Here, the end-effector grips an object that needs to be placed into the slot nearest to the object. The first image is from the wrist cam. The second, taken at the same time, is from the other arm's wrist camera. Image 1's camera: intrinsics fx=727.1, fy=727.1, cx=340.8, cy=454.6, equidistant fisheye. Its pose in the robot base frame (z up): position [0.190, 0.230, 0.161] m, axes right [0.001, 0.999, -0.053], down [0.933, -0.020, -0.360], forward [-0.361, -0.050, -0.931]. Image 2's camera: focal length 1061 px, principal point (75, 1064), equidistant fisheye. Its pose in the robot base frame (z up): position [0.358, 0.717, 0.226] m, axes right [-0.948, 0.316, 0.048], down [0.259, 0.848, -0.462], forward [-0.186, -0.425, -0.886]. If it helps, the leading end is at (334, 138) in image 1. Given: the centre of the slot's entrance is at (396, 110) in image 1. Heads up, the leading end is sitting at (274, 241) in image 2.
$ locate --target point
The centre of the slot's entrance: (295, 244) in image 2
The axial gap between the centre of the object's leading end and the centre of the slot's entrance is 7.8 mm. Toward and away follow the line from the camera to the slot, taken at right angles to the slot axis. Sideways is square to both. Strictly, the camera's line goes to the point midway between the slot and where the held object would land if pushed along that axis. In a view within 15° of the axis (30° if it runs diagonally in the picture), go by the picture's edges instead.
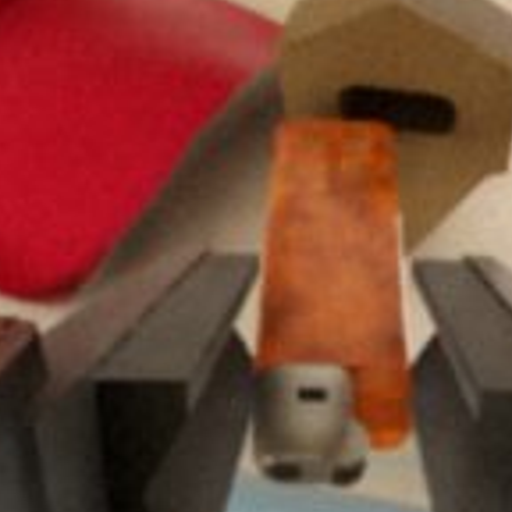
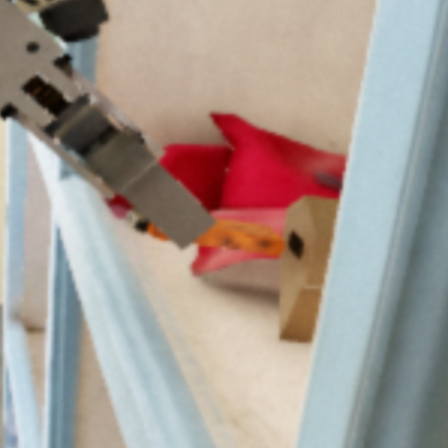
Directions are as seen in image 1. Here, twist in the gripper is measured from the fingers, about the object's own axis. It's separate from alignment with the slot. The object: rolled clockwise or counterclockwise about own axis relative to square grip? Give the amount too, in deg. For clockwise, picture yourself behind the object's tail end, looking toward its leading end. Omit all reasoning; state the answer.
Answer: 1° clockwise

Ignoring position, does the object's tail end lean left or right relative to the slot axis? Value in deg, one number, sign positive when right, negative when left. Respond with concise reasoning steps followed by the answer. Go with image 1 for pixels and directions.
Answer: Leading end at (334, 138)
50 mm back along its center line: (332, 323)
If it were straight, that would be at (270, 342)
The difference has a component of 55.1 px right
At about 6.03 px/mm, that's 55.1 / 6.03 = 9.1 mm
Its tail end leans asin(9.1 / 50) = 10° that way, so its leading end points left
Final answer: 10

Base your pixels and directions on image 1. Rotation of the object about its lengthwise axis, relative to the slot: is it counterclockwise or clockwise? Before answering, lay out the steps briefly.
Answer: Across its leading end, its midline runs from (276, 137) to (392, 140)
Matched to the slot, that would run from (276, 141) to (392, 136)
So it's rolled about 5° clockwise
Final answer: clockwise

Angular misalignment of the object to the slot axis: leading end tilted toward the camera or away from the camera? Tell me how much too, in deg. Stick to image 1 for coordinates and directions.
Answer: 11° away

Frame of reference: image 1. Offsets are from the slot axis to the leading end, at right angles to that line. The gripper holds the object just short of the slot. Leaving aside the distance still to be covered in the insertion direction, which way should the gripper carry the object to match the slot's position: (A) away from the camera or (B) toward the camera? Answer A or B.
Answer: B

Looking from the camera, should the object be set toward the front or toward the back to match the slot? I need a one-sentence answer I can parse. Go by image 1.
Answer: It should be set toward the front.

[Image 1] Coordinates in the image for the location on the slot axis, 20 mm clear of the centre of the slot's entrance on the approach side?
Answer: (379, 177)

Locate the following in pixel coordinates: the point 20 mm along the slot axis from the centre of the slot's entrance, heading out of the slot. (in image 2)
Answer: (257, 240)

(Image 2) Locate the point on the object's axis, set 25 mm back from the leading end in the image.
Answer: (230, 234)

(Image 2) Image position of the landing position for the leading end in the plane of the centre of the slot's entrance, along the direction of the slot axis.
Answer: (289, 242)

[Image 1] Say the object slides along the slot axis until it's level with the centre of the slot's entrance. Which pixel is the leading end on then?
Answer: (342, 113)

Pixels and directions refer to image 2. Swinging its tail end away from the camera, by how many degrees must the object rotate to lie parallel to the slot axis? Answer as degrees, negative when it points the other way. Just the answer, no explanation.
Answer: 14
